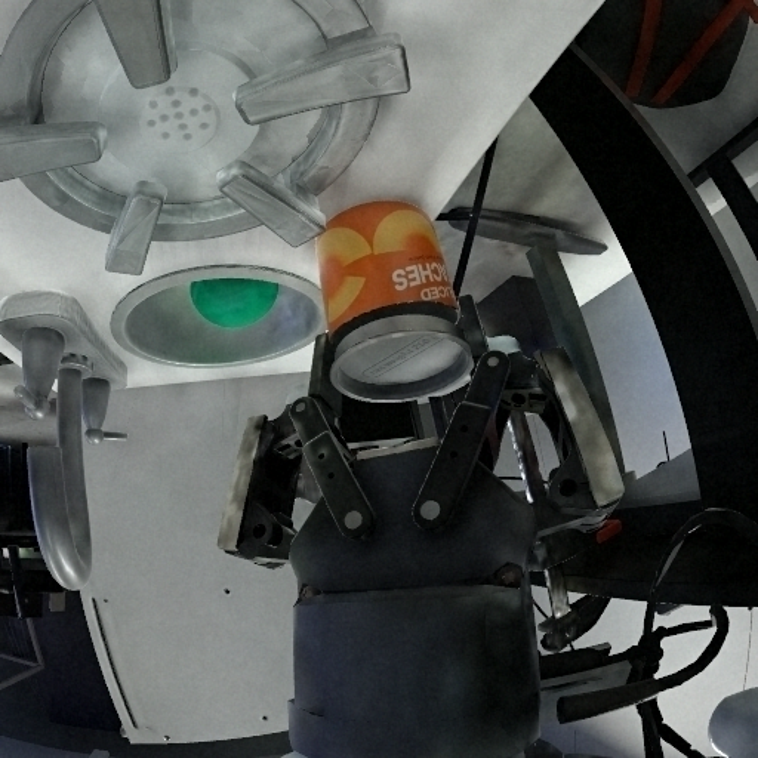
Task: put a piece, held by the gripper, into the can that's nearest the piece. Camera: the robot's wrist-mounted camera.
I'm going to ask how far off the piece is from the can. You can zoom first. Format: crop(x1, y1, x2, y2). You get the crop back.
crop(260, 230, 520, 490)
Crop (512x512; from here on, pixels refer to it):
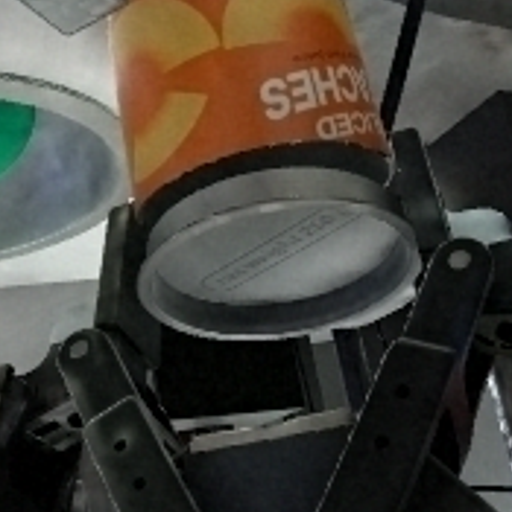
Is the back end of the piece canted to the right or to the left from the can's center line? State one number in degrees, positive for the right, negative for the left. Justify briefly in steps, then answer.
Leading end at [277, 245]
10 mm back along its center line: [283, 282]
If it were straight, that would be at [286, 285]
The difference has a component of 2.3 px to the left
At about 4.41 px/mm, that's 2.3 / 4.41 = 0.5 mm
Its back end leans asin(0.5 / 10) = 3° that way, so its leading end points to the right
So: -3
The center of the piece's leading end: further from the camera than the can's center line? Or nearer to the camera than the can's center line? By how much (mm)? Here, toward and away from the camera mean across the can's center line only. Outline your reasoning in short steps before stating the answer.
Leading end at [277, 245], can at [267, 199]
Gap along the axis ≈ 13.8 mm
Pushed straight in, it lands at [265, 191]
Its miss has a component of 8.9 px nearer to the camera
Scale that way ≈ 1.47 px/mm
Offset = 8.9 / 1.47 = 6.1 mm
So: 6.1 mm nearer
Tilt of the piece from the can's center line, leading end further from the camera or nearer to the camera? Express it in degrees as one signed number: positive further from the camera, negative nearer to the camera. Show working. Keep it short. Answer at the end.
If it were straight, the piece would be seen about 73° from end-on
It's seen about 60° from end-on
Its back end leans 73 - 60 = 13° nearer to the camera, so its leading end points further from the camera
So: 13
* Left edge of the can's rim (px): [143, 227]
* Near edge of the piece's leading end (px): [262, 170]
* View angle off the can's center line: 69 deg
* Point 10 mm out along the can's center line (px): [275, 237]
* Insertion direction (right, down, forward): [-0.19, -0.95, 0.24]
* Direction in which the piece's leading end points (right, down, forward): [-0.11, -0.89, 0.45]
